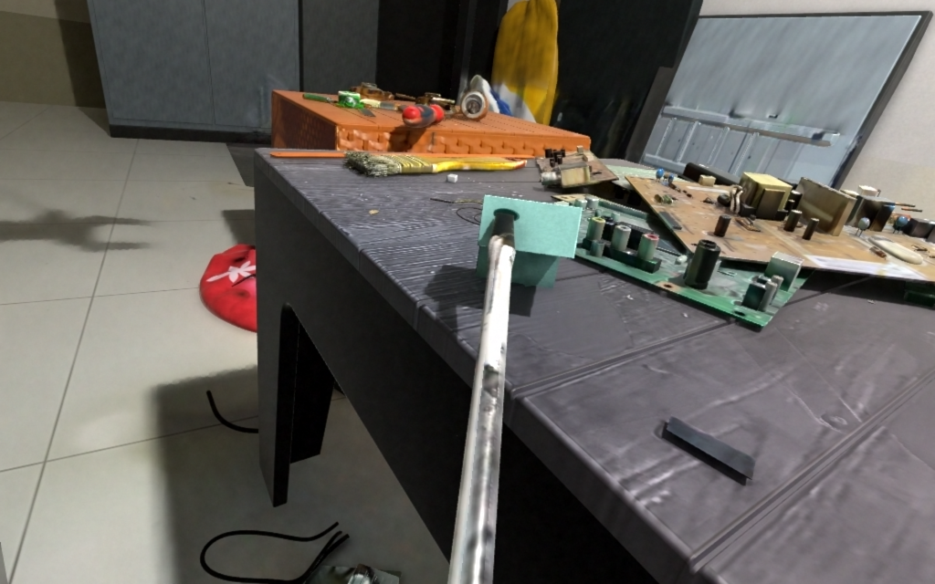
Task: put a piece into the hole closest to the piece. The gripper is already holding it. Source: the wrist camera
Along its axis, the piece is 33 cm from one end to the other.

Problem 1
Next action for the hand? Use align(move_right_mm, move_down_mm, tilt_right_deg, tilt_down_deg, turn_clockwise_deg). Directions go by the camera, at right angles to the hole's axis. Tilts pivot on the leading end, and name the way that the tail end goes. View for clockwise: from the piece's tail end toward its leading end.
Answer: align(0.6, 0.2, 3, -28, 0)
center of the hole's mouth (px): (506, 214)
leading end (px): (504, 214)
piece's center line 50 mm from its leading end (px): (496, 300)
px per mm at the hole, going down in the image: 2.8
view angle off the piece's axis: 28 degrees

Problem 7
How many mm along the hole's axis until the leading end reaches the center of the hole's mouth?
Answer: Hard to tell when looking along the axis: probably 0 to 11 mm. A look from the side would help.
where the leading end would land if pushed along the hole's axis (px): (504, 214)
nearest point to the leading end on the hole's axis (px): (506, 214)
